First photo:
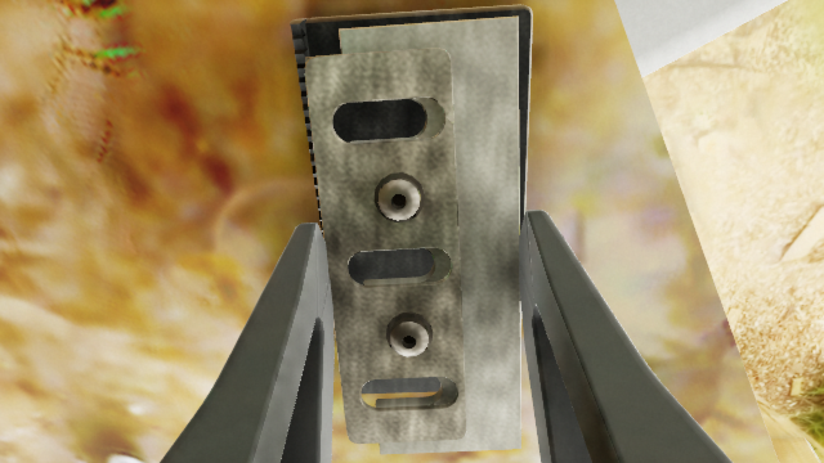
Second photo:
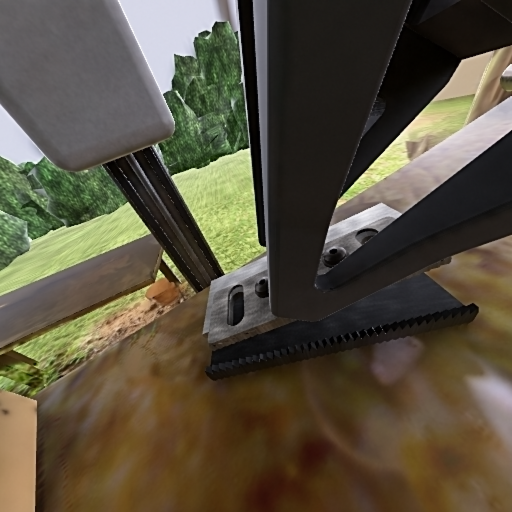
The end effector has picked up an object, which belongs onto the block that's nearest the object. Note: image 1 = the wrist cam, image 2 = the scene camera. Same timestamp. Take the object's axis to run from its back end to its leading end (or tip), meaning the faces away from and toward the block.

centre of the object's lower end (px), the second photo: (301, 275)
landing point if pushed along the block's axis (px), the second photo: (306, 298)
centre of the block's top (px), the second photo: (311, 297)
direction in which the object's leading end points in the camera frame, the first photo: [0.02, -0.28, 0.96]
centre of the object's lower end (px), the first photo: (424, 258)
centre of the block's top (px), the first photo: (424, 235)
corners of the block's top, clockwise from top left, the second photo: (217, 289), (383, 239), (475, 311), (209, 379)
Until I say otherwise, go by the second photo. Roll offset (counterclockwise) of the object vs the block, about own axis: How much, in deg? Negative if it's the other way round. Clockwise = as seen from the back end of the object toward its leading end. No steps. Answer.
-1
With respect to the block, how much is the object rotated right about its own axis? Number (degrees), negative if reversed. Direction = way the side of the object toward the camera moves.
-1
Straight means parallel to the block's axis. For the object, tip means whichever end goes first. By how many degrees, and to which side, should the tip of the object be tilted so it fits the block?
10° to the left
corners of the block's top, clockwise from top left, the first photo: (285, 25), (530, 3), (524, 388), (350, 396)
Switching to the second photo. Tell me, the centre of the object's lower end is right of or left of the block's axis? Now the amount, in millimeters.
left, 2 mm
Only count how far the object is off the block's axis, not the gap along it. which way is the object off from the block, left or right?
left
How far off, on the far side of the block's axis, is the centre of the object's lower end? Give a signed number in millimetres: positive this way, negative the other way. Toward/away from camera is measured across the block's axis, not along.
0
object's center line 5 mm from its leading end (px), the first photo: (424, 267)
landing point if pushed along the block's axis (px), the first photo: (424, 227)
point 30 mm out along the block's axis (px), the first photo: (424, 318)
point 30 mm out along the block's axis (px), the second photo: (299, 239)
